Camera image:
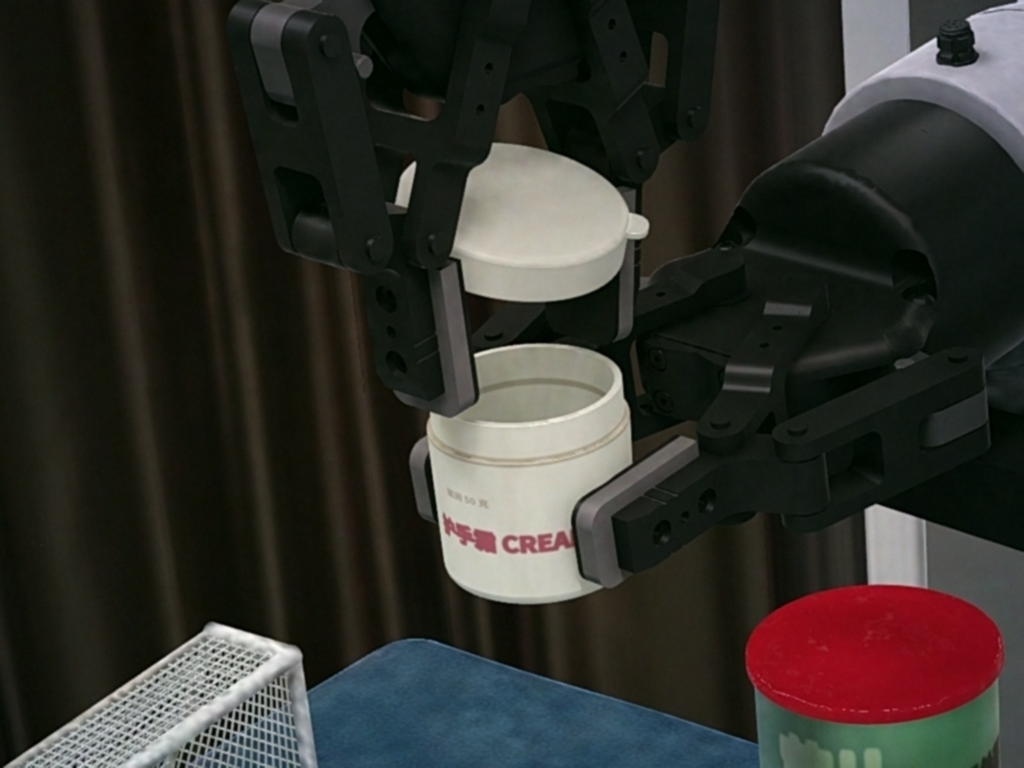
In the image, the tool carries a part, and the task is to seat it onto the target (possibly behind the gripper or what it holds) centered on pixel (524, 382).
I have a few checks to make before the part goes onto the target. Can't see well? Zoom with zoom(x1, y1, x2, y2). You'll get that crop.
zoom(330, 100, 730, 500)
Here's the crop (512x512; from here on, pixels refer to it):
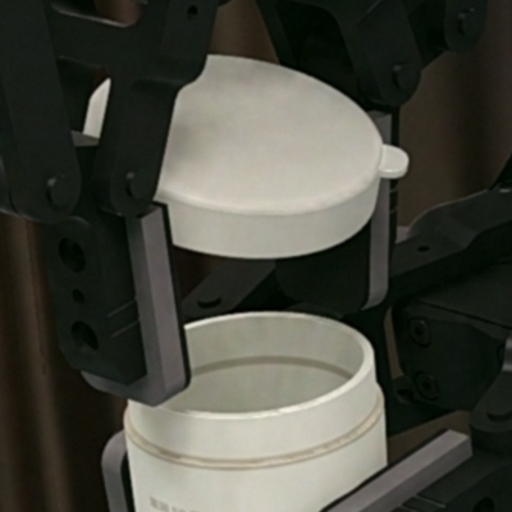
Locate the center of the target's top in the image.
[249, 362]
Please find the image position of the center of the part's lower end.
[227, 178]
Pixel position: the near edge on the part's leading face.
[230, 257]
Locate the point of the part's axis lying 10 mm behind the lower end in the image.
[235, 129]
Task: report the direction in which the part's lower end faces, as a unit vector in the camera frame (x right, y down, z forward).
[-0.14, 0.82, 0.55]
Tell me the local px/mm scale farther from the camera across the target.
2.3
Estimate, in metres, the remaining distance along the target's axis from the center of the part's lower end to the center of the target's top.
0.0360 m
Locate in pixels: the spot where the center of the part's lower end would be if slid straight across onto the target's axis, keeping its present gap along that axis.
[230, 178]
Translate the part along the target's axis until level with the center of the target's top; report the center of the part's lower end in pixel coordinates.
[246, 361]
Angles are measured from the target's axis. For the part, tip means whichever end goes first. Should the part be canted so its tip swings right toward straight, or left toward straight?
Right
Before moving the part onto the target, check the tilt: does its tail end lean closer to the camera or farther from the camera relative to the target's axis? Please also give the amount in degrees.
closer, 10°
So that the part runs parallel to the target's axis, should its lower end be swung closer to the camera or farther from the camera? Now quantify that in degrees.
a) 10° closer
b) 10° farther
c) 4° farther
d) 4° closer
a
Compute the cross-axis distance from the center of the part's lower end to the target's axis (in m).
0.0006 m
